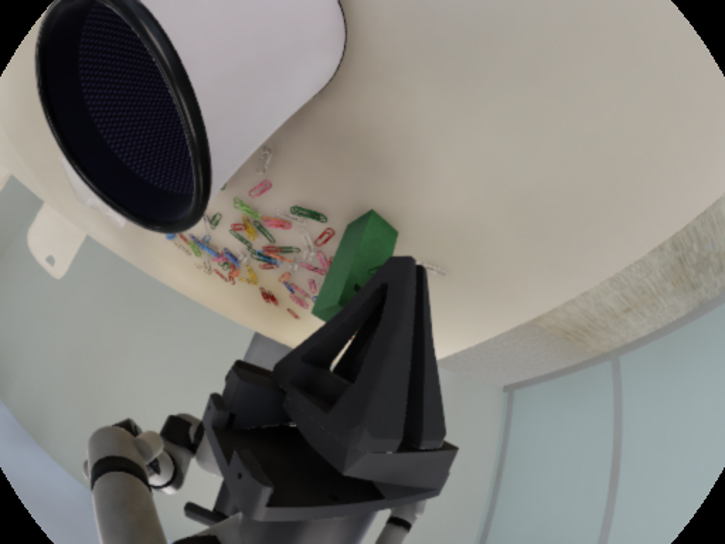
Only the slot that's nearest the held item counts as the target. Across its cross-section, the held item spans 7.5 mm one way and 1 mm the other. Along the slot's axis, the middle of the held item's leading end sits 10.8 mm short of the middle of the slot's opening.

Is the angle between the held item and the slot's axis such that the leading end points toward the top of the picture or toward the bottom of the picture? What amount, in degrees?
Hard to tell from this view: somewhere between 20.0° up and 15.0° down. I'd look again from closer, or from another side.
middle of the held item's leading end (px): (369, 274)
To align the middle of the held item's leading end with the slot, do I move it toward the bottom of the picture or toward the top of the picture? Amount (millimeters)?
6.9 mm down
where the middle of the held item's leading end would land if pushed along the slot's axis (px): (356, 279)
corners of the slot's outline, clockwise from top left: (355, 282), (369, 292), (367, 299), (353, 289)
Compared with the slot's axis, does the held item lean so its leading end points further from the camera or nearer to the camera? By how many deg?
Unclear from this view: somewhere between 12.0° nearer and 24.0° further. I'd look again from closer, or from another side.
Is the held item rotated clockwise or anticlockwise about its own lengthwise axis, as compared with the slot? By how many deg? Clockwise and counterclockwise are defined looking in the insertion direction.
Can't tell exactly from this view: somewhere between 8.0° clockwise and 26.0° anticlockwise. I'd look again from closer, or from another side.
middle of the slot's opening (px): (361, 291)
